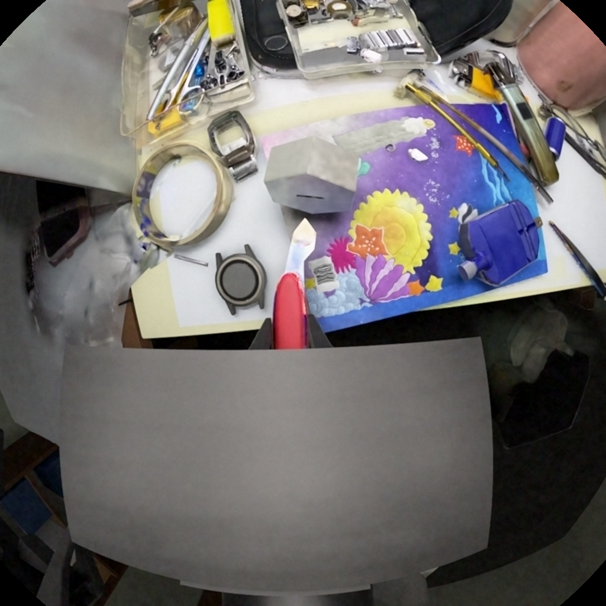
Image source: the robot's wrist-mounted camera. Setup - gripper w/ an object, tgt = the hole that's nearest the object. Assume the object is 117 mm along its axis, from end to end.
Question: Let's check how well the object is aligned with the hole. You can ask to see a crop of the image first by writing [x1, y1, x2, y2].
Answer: [240, 170, 370, 300]
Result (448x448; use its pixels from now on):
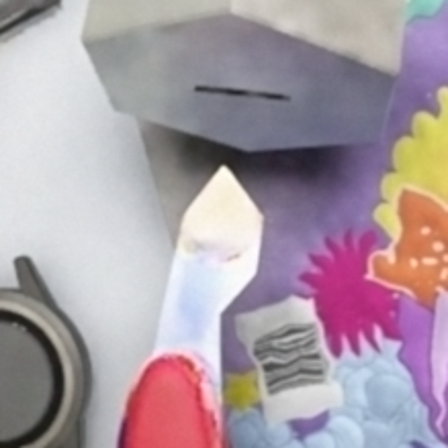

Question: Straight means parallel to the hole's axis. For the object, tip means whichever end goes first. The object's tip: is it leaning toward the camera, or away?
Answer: toward

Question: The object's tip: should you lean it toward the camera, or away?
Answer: away

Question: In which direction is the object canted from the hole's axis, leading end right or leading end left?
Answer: left

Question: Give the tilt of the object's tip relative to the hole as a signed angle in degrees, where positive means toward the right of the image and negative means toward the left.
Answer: -5°

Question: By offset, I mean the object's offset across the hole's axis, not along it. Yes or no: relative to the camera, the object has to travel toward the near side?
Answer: Yes

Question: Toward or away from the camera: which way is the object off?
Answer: Away from the camera

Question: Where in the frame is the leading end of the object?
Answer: (224, 166)

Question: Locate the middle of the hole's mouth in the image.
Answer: (241, 92)

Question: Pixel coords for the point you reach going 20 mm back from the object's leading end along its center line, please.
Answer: (216, 286)

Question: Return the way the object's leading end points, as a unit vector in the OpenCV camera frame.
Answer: [0.07, -0.96, -0.26]

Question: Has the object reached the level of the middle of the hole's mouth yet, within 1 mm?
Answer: no

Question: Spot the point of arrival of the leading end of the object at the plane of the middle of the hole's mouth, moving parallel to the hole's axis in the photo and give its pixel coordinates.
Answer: (234, 109)
